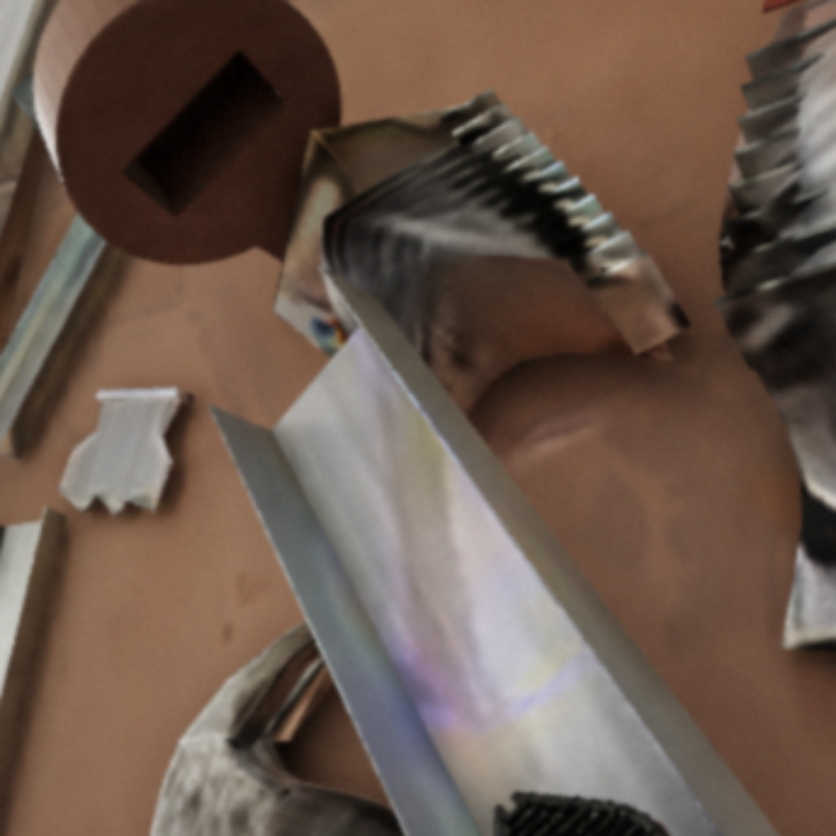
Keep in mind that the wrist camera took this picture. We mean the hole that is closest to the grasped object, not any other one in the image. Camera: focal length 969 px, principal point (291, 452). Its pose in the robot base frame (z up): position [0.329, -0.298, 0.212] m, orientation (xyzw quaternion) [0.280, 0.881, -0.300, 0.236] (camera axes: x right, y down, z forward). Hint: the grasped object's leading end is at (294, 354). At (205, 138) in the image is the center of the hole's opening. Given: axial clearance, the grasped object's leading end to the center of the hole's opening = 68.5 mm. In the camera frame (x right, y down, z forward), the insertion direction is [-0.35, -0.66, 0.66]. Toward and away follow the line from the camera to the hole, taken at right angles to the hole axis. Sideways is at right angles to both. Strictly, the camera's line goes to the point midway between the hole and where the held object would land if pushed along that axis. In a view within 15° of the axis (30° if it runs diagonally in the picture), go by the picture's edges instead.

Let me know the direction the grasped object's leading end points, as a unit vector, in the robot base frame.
[0.01, -1.00, -0.03]

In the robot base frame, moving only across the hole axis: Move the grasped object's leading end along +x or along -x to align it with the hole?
-x

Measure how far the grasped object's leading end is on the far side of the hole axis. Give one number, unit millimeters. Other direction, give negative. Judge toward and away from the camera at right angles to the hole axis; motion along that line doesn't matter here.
19.8

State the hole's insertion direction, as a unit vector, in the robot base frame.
[0.00, -1.00, 0.00]

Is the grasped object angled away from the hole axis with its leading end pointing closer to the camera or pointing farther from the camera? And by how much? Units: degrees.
2° farther

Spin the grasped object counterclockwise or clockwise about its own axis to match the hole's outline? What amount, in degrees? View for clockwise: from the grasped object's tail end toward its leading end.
10° clockwise

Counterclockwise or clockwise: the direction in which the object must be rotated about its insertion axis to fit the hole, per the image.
clockwise

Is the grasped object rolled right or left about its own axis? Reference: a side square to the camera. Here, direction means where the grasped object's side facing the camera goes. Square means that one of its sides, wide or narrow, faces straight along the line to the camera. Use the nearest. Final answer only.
Left

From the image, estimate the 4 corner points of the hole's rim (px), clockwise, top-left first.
(239, 49), (289, 104), (175, 218), (120, 172)

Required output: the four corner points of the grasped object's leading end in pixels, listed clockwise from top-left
(320, 265), (382, 302), (271, 433), (207, 405)

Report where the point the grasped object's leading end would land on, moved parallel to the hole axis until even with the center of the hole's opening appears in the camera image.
(209, 211)
